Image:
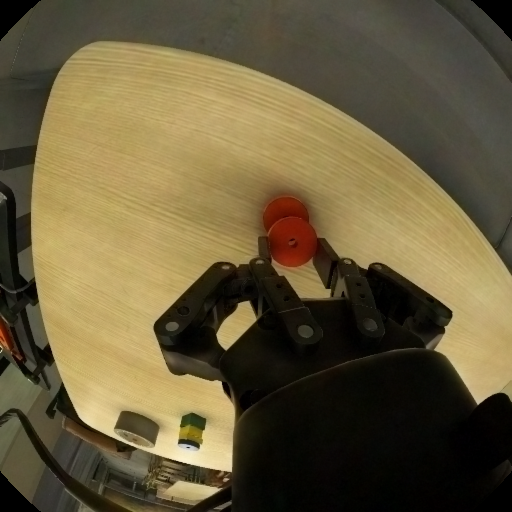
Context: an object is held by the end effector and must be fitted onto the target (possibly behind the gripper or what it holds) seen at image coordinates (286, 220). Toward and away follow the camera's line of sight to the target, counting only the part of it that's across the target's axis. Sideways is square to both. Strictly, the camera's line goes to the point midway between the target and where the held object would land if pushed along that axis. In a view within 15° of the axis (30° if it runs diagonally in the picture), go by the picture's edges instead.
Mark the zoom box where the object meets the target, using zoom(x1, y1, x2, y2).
zoom(230, 150, 370, 290)
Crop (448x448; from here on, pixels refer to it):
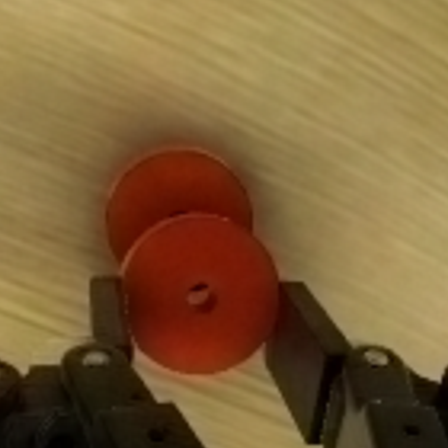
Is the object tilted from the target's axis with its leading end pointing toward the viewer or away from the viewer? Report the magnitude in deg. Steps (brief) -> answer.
Leading end at x=195, y=290
10 mm back along its center line: x=202, y=298
If it were straight, that would be at x=201, y=305
The difference has a component of 6.1 px toward the viewer
At about 4.15 px/mm, that's 6.1 / 4.15 = 1.5 mm
Its tail end leans asin(1.5 / 10) = 9° that way, so its leading end points away from the viewer
So: 9 deg away
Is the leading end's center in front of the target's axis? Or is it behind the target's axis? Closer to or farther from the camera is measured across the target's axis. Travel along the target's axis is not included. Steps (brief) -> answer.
Leading end at x=195, y=290, target at x=180, y=225
Gap along the axis ≈ 10.3 mm
Pushed straight on, it lands at x=190, y=275
Its miss has a component of 50.3 px away from the viewer
Scale that way ≈ 3.87 px/mm
Offset = 50.3 / 3.87 = 13.0 mm
So: behind
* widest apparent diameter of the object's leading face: 154 px
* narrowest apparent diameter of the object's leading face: 149 px
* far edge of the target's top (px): x=205, y=291
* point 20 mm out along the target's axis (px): x=190, y=250
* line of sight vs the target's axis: 17 deg
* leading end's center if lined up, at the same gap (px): x=185, y=237
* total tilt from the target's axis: 10 deg
